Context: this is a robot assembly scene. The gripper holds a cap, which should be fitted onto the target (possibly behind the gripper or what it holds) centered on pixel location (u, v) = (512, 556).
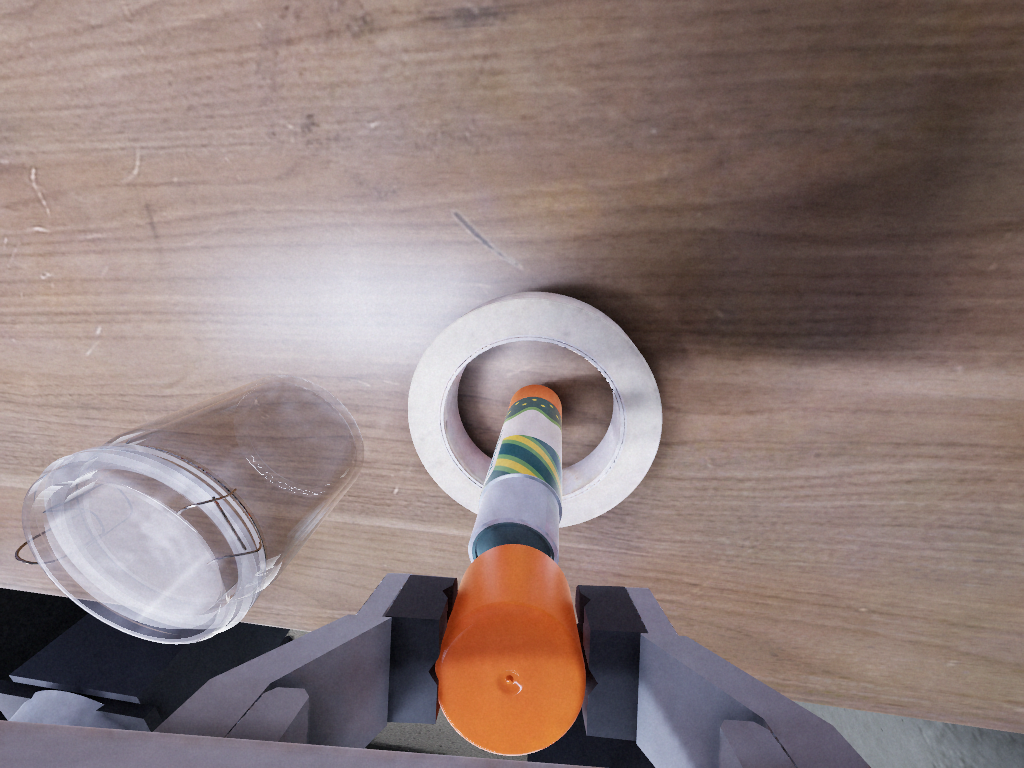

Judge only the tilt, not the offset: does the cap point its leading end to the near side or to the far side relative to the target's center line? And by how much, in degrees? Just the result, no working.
far side, 21°
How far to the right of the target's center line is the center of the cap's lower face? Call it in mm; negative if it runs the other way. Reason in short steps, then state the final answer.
Leading end at (514, 599), target at (512, 556)
Gap along the axis ≈ 12.3 mm
Pushed straight on, it lands at (519, 559)
Its miss has a component of 7.5 px right
Scale that way ≈ 3.77 px/mm
Offset = 7.5 / 3.77 = 2.0 mm
Answer: +2.0
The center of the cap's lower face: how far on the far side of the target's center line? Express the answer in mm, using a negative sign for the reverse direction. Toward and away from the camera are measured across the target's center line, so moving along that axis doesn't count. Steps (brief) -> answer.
Leading end at (514, 599), target at (512, 556)
Gap along the axis ≈ 12.3 mm
Pushed straight on, it lands at (519, 559)
Its miss has a component of 1.8 px to the far side
Scale that way ≈ 2.88 px/mm
Offset = 1.8 / 2.88 = 0.6 mm
Answer: +0.6
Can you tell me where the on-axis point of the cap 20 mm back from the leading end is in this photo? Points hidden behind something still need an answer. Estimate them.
(510, 663)
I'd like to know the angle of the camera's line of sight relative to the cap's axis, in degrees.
30°
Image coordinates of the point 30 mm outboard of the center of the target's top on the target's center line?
(493, 677)
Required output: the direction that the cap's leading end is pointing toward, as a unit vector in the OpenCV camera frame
[0.04, 0.00, 1.00]
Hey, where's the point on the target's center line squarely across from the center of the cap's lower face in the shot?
(506, 596)
